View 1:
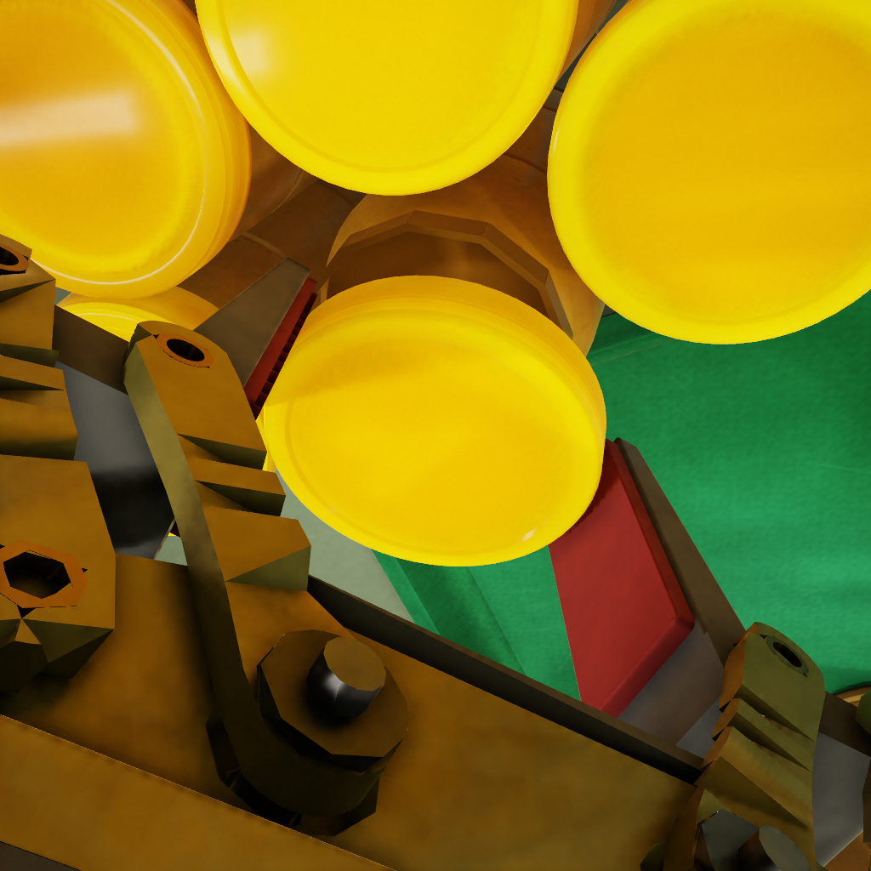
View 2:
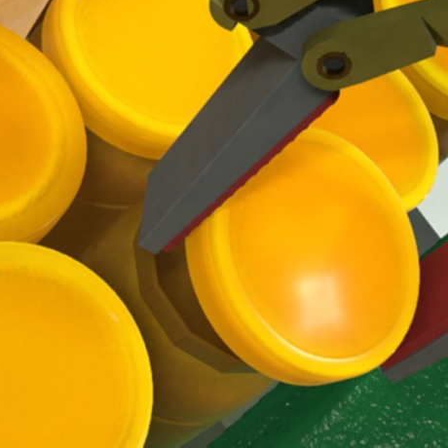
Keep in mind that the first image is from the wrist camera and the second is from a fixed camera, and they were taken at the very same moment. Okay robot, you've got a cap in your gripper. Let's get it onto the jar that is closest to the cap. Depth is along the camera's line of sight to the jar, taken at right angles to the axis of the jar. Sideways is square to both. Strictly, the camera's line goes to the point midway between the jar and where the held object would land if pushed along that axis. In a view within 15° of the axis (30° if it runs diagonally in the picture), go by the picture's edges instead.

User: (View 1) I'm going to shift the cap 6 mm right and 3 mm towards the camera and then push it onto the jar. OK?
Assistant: Not yet. That move goes the wrong way. Swing the cap's rear end 4° left and 7° towards the camera, pivoting on its leading end. Move the cap 6 mm left and 3 mm towards the camera. Then push it straight on.
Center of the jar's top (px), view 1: (430, 357)
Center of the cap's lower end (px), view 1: (437, 418)
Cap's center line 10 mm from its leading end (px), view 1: (427, 457)
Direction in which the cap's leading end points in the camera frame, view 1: [0.17, -0.67, 0.73]
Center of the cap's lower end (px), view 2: (294, 256)
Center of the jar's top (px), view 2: (242, 261)
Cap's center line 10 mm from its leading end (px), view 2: (321, 246)
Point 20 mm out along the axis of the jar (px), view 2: (288, 229)
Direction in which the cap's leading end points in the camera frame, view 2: [-0.46, 0.30, 0.83]
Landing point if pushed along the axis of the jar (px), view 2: (262, 276)
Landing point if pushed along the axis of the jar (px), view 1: (452, 379)
